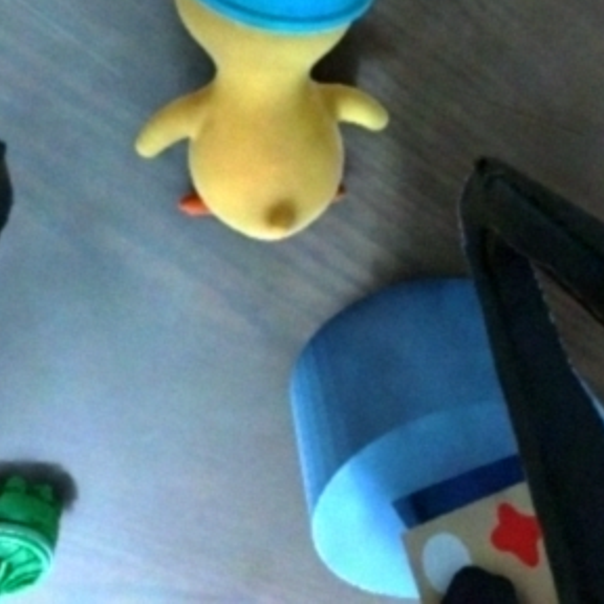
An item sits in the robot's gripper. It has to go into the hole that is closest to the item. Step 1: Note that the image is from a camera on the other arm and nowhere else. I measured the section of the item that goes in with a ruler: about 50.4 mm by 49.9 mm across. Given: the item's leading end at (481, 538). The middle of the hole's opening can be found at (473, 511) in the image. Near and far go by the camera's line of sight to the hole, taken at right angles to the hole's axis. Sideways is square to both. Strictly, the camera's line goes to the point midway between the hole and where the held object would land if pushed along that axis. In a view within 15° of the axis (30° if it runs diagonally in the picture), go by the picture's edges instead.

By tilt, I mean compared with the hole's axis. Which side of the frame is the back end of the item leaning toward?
Right
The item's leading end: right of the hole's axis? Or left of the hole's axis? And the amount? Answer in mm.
1 mm left
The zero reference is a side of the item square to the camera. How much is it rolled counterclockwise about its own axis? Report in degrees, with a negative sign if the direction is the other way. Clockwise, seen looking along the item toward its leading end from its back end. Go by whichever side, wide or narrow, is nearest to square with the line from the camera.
+3
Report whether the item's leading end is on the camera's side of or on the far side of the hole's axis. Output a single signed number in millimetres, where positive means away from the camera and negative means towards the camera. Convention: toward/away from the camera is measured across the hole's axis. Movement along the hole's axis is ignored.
0
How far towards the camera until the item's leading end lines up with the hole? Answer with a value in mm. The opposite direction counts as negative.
0
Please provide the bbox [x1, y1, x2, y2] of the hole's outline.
[388, 451, 554, 565]
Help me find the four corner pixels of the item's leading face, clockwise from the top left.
(398, 530), (527, 475), (559, 545), (440, 594)
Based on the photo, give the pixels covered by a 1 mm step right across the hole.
2.7
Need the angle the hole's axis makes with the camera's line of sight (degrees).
66
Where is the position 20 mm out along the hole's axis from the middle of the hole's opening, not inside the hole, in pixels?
(502, 581)
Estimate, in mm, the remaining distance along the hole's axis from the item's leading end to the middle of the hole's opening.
8 mm
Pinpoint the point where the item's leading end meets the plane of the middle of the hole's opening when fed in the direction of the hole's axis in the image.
(471, 513)
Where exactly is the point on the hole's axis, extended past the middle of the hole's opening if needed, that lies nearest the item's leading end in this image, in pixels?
(484, 537)
